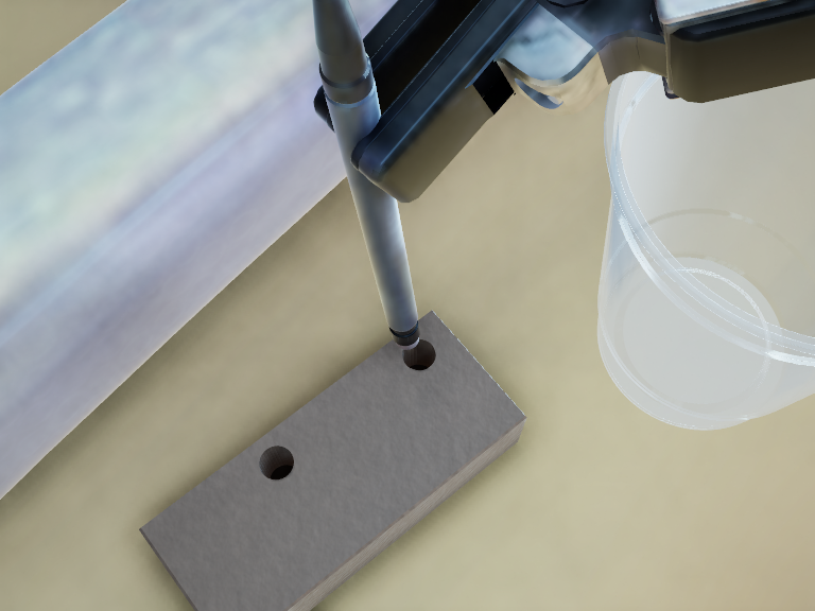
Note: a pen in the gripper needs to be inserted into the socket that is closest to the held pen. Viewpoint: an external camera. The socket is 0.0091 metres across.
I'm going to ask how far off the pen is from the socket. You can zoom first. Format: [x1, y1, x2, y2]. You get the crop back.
[350, 250, 470, 370]
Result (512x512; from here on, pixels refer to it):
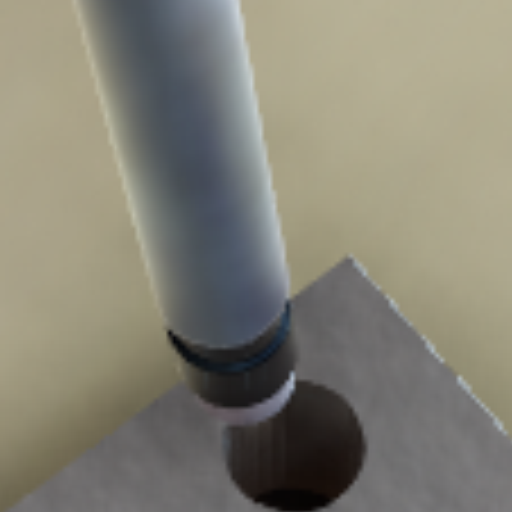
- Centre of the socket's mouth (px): (293, 445)
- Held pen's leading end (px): (243, 378)
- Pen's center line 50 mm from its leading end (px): (170, 61)
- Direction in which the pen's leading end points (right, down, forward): [0.07, 0.35, 0.93]
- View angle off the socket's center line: 20°
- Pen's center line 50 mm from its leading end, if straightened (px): (239, 23)
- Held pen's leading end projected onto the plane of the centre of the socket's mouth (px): (243, 426)

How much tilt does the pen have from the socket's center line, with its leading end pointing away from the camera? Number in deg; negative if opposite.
+2

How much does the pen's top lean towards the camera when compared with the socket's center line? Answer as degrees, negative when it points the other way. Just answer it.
+2

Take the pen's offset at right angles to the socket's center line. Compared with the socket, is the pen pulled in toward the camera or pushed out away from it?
Pushed out

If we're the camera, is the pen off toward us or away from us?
away from us

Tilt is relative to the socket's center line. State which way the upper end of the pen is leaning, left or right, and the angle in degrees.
Left, 4 degrees

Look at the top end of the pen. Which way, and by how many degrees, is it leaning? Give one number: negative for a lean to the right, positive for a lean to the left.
+4°
